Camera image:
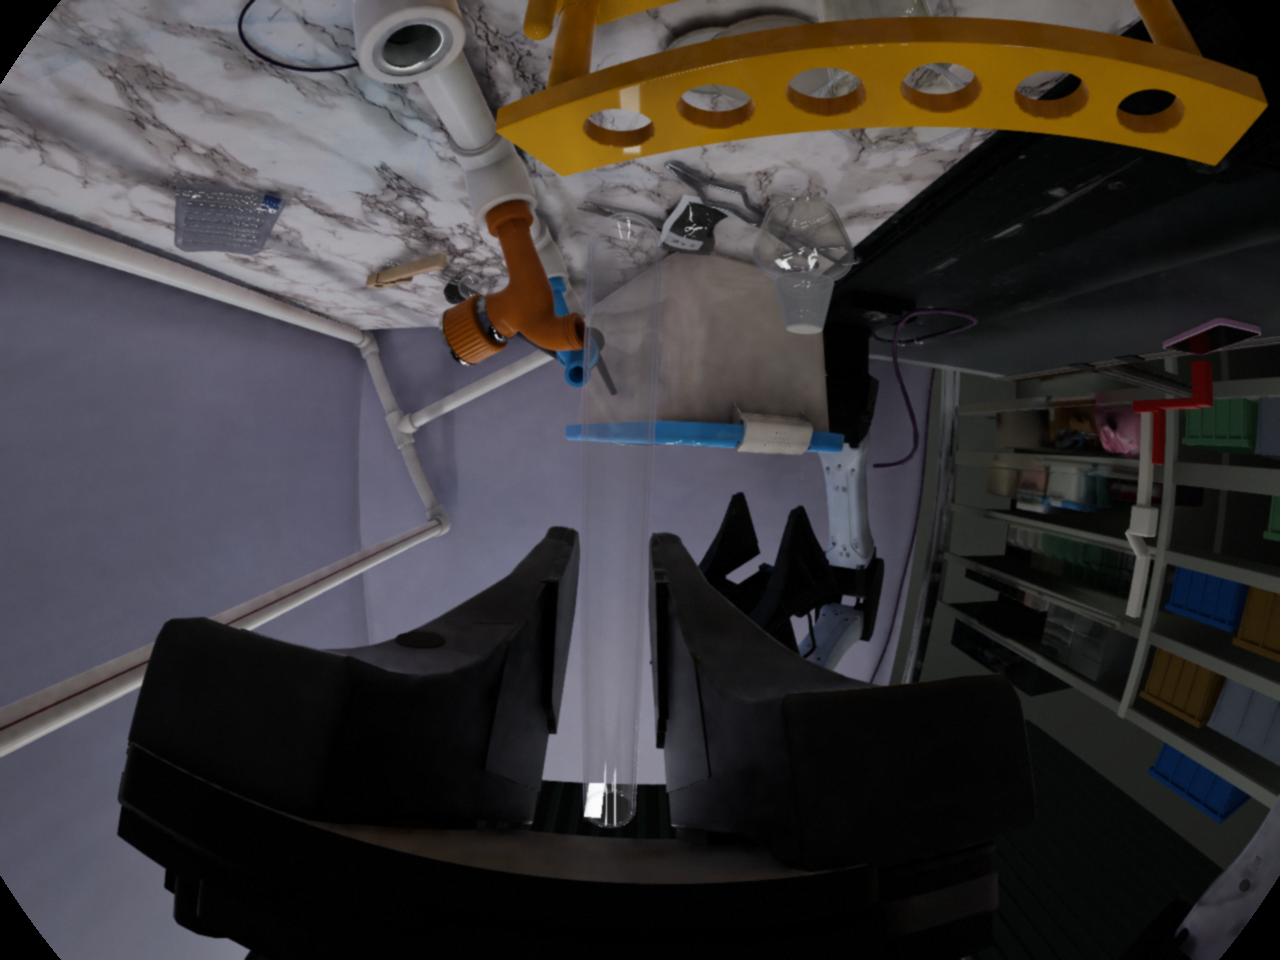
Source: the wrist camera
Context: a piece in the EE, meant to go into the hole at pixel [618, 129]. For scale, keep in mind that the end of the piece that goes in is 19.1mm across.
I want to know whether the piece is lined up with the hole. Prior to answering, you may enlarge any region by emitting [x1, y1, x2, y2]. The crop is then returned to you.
[420, 0, 930, 510]
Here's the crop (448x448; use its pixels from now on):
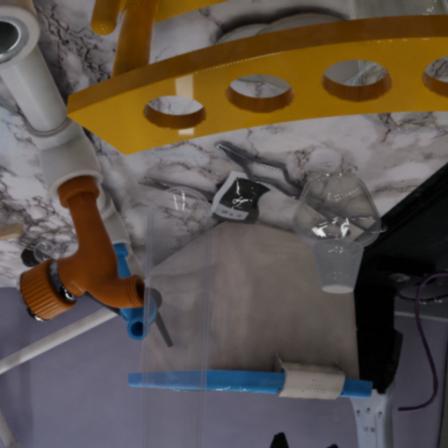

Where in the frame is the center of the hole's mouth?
[174, 113]

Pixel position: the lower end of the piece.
[181, 188]

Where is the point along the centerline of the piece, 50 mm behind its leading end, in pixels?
[175, 349]

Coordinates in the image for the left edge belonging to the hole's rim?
[143, 112]

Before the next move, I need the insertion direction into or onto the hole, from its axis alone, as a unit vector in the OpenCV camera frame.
[0.04, -1.00, -0.07]

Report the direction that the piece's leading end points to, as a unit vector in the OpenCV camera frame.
[0.04, -0.97, -0.22]

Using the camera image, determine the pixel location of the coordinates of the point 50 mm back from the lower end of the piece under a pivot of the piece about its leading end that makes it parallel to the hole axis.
[173, 348]

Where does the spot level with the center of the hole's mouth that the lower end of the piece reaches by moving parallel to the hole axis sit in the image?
[187, 94]

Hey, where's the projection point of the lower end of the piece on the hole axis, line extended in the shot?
[168, 203]

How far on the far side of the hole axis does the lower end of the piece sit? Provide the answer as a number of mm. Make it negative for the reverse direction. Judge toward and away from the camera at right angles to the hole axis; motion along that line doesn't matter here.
-13

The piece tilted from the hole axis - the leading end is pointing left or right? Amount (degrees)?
Left, 0.7°

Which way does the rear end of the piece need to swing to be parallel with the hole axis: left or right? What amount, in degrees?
Left, 0.7°

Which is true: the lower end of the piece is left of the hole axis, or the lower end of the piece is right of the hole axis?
Right

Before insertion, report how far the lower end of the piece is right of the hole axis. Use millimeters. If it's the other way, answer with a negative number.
+4

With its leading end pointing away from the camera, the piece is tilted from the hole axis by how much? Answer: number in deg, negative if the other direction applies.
-8.6

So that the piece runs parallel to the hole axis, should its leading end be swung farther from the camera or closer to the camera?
Farther

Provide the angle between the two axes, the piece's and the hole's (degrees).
8.7°

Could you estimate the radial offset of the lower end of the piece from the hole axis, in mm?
13 mm
